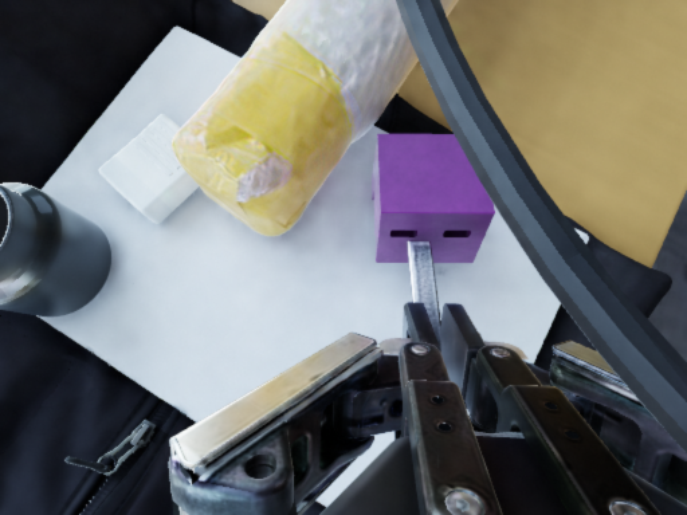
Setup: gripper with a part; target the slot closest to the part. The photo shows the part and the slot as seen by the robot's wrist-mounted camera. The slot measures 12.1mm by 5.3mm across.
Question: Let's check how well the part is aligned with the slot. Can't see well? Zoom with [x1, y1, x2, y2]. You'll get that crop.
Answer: [340, 210, 480, 350]
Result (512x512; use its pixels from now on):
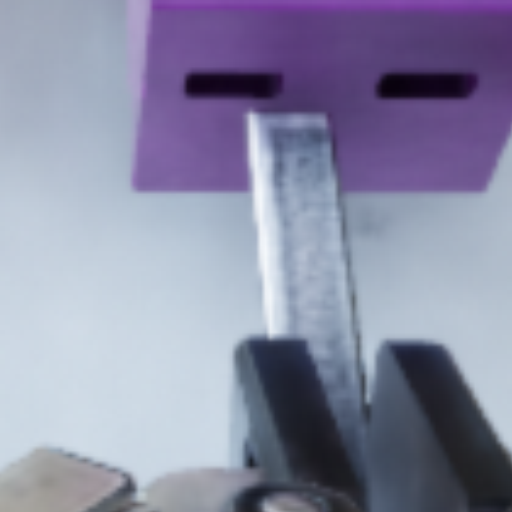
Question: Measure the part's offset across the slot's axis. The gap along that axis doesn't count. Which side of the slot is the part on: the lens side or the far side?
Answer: the far side
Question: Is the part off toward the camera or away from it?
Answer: away
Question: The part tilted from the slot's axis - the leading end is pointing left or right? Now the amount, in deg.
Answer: 0°
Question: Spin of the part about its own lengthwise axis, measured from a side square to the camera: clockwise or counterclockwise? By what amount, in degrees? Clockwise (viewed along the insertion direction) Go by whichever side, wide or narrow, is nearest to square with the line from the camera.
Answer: Clockwise, 11°
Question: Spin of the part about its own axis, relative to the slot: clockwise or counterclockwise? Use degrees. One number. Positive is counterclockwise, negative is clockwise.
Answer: 0
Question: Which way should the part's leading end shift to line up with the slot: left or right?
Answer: Left
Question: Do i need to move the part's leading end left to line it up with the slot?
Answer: Yes
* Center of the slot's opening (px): [233, 84]
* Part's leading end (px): [287, 117]
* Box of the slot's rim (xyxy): [182, 71, 284, 97]
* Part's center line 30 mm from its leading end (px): [310, 330]
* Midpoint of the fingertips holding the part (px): [333, 424]
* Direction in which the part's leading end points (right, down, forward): [0.01, -0.82, 0.57]
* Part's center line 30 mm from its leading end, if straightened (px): [308, 333]
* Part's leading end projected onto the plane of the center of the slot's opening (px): [286, 98]
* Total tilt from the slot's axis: 1°
